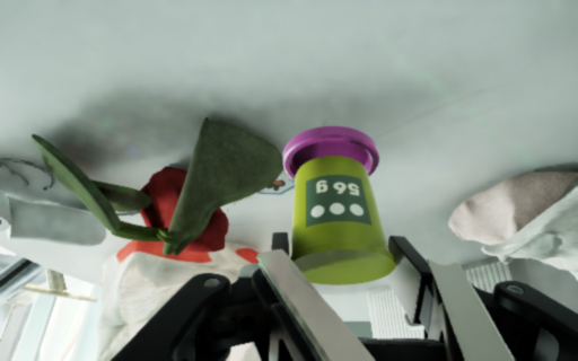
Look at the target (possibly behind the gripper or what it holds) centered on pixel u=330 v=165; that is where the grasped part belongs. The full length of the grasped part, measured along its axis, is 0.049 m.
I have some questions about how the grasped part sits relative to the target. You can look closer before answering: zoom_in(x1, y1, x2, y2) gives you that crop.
zoom_in(220, 120, 430, 330)
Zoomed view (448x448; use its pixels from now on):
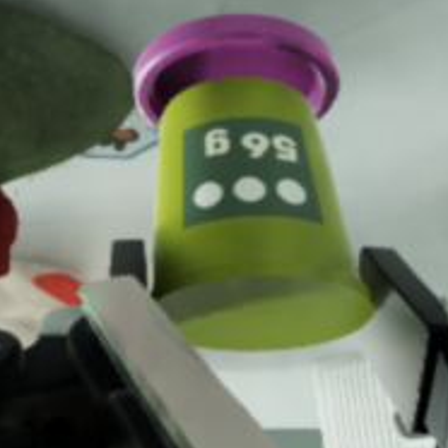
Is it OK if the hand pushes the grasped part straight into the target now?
No. Tilt the grasped part's rear end 2° to the far side, pivoting on its leading end. Then slide it straight in.
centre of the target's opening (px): (235, 98)
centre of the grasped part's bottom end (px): (236, 120)
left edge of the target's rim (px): (149, 101)
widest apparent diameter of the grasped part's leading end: 154 px
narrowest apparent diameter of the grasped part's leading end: 84 px
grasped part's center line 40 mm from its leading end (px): (246, 275)
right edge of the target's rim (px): (324, 94)
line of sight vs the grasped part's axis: 57°
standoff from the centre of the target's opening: 6.2 mm
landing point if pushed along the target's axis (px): (235, 98)
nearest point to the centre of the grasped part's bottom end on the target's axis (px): (236, 119)
